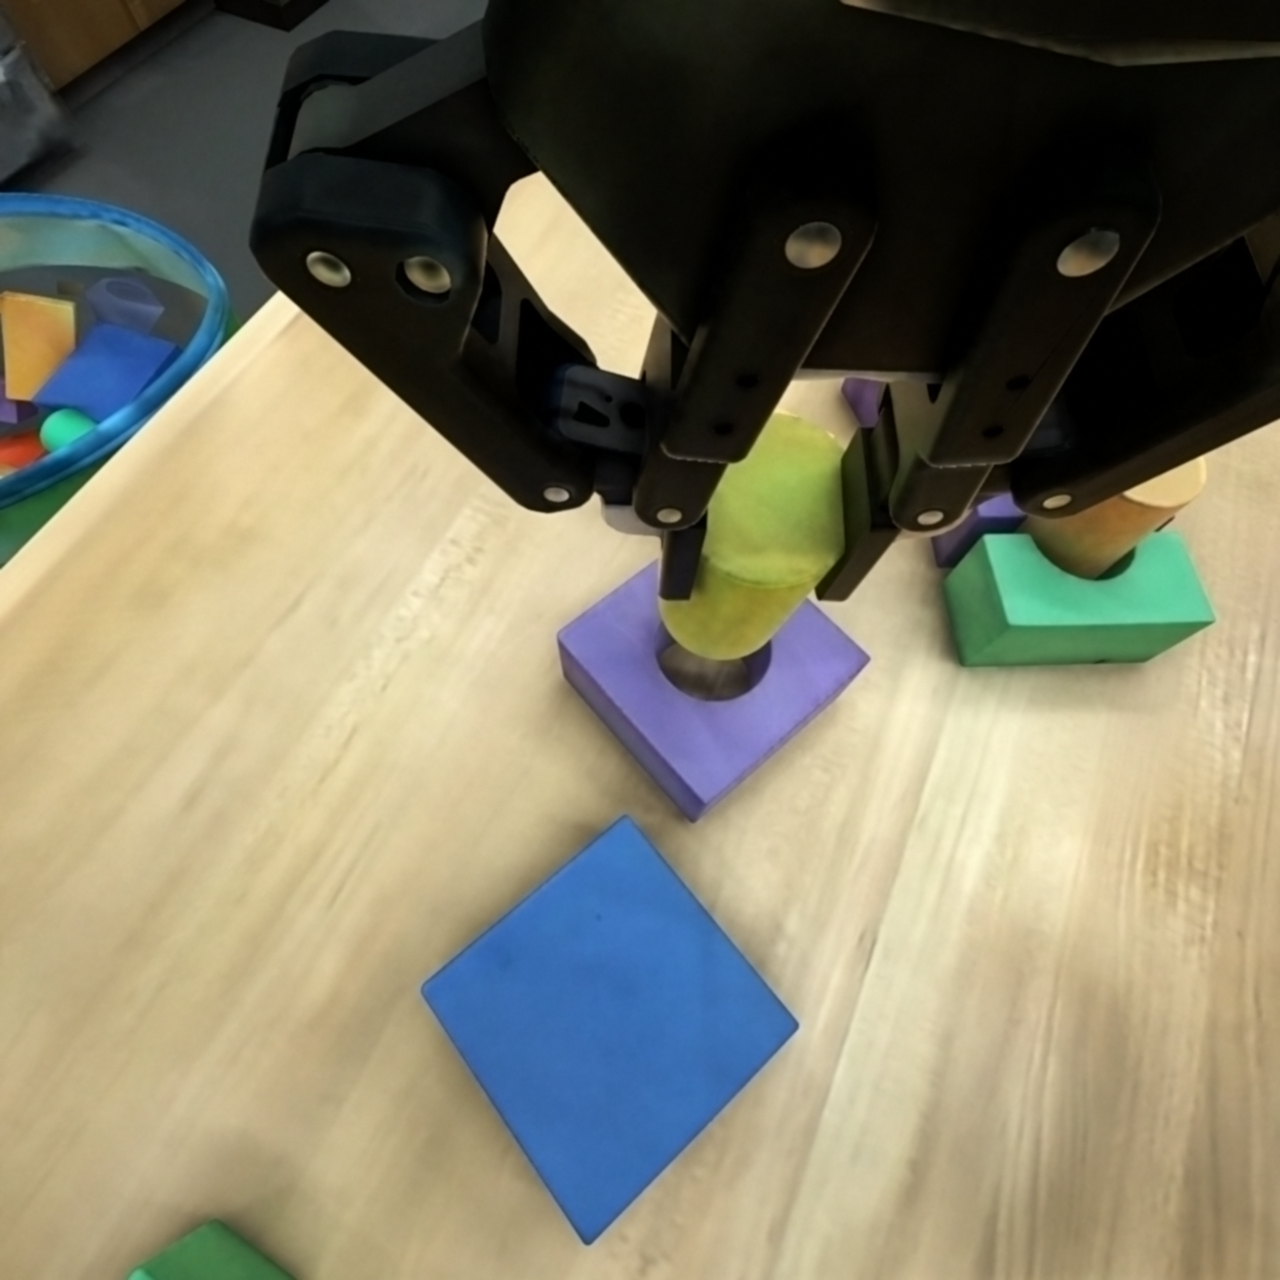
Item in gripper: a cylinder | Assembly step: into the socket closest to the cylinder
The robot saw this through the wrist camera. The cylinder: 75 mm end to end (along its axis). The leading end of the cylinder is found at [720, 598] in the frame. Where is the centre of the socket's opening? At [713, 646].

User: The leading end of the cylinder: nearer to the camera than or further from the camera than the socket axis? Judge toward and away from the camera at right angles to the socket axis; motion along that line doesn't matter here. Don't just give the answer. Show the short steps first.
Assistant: Lower end at [720, 598], socket at [713, 646]
Gap along the axis ≈ 25.0 mm
Pushed straight in, it lands at [710, 633]
Its miss has a component of 11.5 px further from the camera
Scale that way ≈ 2.7 px/mm
Offset = 11.5 / 2.7 = 4.3 mm
Final answer: further
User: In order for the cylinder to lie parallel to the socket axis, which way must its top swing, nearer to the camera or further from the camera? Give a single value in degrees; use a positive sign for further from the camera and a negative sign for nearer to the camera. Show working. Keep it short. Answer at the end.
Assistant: Lower end at [720, 598]
50 mm back along its center line: [748, 541]
If it were straight, that would be at [748, 502]
The difference has a component of 34.4 px nearer to the camera
At about 3.49 px/mm, that's 34.4 / 3.49 = 9.9 mm
Its top leans asin(9.9 / 50) = 11° that way, so its lower end points further from the camera
Final answer: 11
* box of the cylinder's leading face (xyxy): [658, 539, 783, 660]
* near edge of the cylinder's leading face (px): [702, 657]
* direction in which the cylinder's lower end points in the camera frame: [-0.02, 0.22, 0.98]
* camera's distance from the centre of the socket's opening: 24.1 cm
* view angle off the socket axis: 25°
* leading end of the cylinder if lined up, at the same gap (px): [723, 612]
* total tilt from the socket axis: 12°
